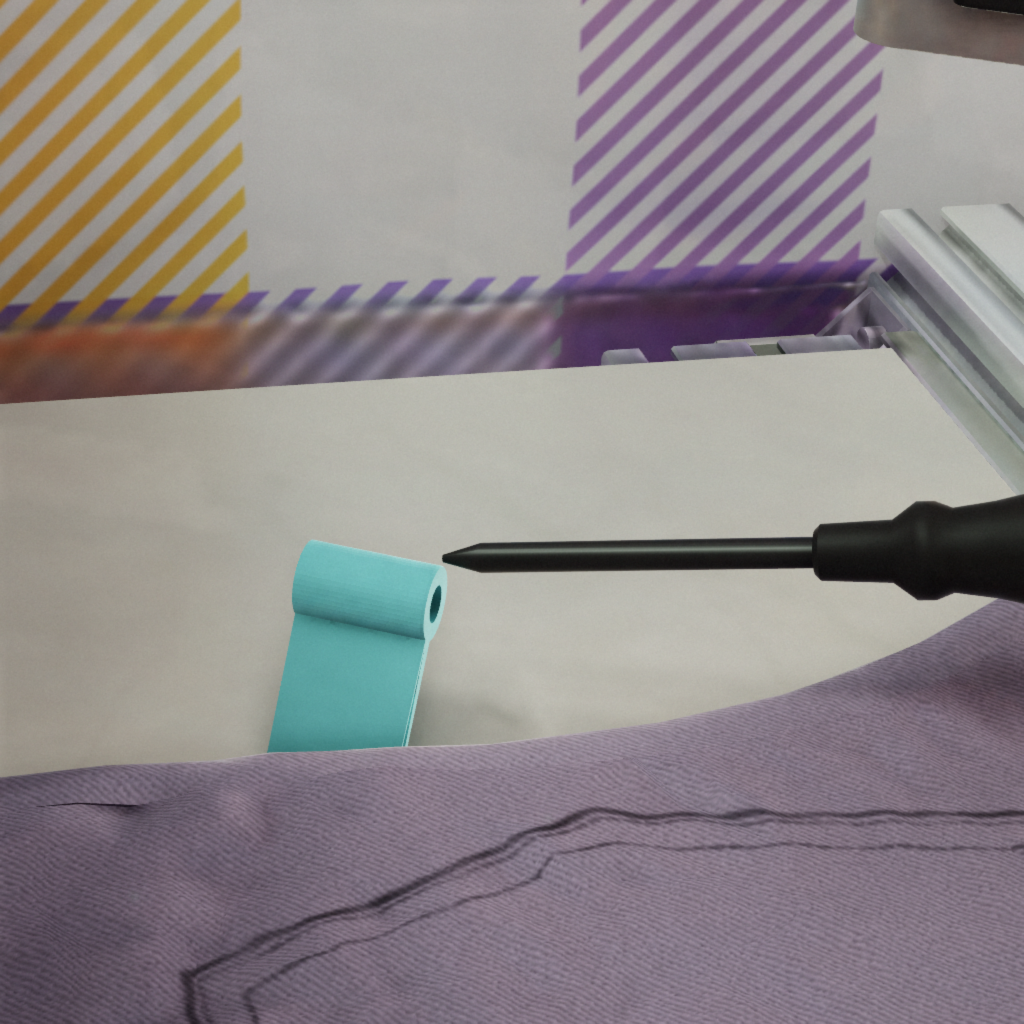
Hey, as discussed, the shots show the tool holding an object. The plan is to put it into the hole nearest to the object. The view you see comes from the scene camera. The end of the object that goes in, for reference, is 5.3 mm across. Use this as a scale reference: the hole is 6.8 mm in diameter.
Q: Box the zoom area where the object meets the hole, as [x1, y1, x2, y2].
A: [410, 460, 600, 650]
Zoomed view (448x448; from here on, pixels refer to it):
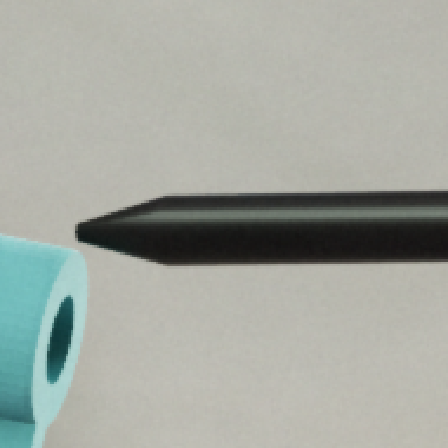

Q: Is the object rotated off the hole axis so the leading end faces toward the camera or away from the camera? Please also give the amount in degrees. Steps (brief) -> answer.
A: If it were straight, the object would be seen about 76° from end-on
It's seen about 73° from end-on
Its rear end leans 76 - 73 = 3° toward the camera, so its leading end points away from the camera
=> Away, 3°

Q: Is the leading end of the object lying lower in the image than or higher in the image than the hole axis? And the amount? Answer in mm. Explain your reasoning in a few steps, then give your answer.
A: Leading end at [78, 232], hole at [60, 340]
Gap along the axis ≈ 0.3 mm
Pushed straight in, it lands at [74, 231]
Its miss has a component of 109.3 px up in the image
Scale that way ≈ 13.37 px/mm
Offset = 109.3 / 13.37 = 8.2 mm
=> Higher, 8.2 mm

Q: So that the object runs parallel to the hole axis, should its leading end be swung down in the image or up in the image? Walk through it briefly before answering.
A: Leading end at [78, 232]
20 mm back along its center line: [337, 228]
If it were straight, that would be at [336, 284]
The difference has a component of 55.4 px up in the image
At about 13.56 px/mm, that's 55.4 / 13.56 = 4.1 mm
Its rear end leans asin(4.1 / 20) = 12° that way, so its leading end points down in the image
=> Up

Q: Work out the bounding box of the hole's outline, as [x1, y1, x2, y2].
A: [45, 295, 74, 384]

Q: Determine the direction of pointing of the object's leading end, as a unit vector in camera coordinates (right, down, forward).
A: [-0.96, 0.02, 0.27]

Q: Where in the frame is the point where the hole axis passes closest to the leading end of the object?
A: [64, 340]
